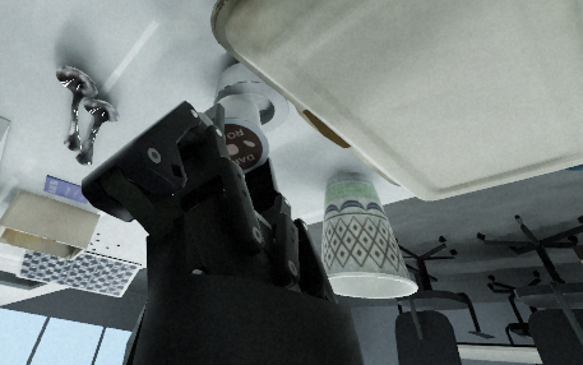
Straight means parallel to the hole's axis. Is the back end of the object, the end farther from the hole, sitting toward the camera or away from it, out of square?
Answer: Toward the camera

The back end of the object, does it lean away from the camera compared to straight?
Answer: No

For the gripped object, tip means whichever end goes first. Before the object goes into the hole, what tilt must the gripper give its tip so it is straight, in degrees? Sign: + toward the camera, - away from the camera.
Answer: +15°

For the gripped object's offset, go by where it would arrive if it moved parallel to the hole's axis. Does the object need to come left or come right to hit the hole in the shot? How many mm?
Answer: Right, 11.1 mm

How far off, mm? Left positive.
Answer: 11.1 mm

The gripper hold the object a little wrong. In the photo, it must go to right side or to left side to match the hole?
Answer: Right side
